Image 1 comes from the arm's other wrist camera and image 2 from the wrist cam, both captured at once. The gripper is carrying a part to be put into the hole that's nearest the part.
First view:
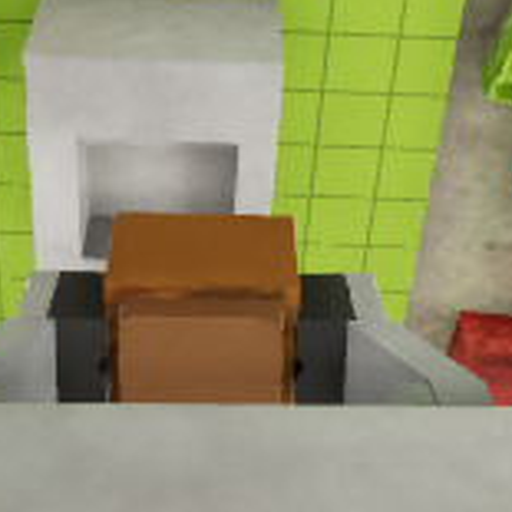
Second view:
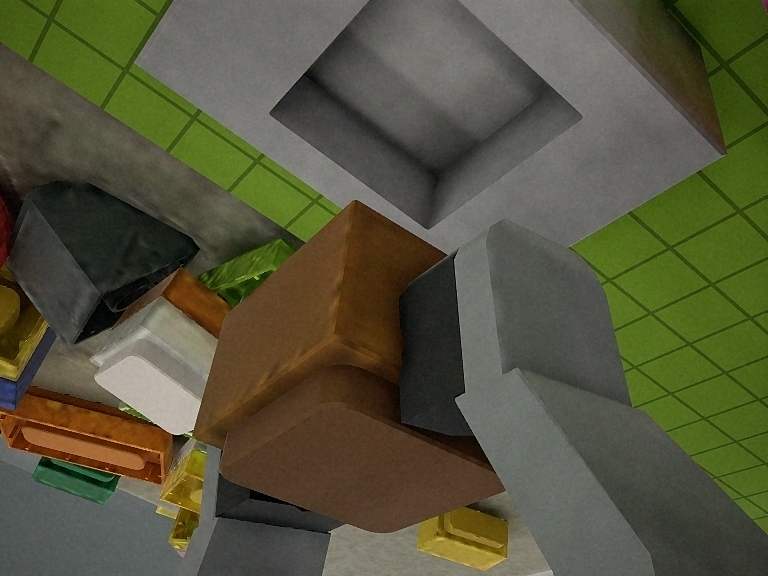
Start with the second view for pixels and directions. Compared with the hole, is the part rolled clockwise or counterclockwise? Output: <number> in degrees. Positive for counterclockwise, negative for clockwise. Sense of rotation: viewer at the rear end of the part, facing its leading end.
+1
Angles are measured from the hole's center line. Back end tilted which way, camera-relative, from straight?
Away from the camera.
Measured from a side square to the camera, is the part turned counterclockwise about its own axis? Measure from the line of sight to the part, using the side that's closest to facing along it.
No
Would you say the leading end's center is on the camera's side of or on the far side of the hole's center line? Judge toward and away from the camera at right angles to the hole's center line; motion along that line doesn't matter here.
Far side
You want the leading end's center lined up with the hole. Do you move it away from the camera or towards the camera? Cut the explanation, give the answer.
Towards
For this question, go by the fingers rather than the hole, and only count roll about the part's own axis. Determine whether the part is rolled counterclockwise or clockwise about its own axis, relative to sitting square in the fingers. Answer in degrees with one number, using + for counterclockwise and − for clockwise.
0
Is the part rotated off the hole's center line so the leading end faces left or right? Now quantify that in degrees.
4 deg left
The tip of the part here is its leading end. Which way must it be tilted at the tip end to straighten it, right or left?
right
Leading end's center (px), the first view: x=203, y=283
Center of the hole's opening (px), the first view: x=156, y=203
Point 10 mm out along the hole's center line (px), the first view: x=153, y=236
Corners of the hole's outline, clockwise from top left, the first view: x=76, y=137, x=239, y=143, x=231, y=264, x=80, y=259
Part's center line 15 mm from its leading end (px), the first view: x=201, y=342
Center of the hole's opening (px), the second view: x=420, y=115
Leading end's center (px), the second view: x=380, y=315
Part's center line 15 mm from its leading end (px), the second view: x=369, y=412
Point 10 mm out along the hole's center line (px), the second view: x=411, y=157
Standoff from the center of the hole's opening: 29.0 mm
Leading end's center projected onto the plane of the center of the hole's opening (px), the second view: x=408, y=177
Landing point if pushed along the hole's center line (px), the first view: x=206, y=181
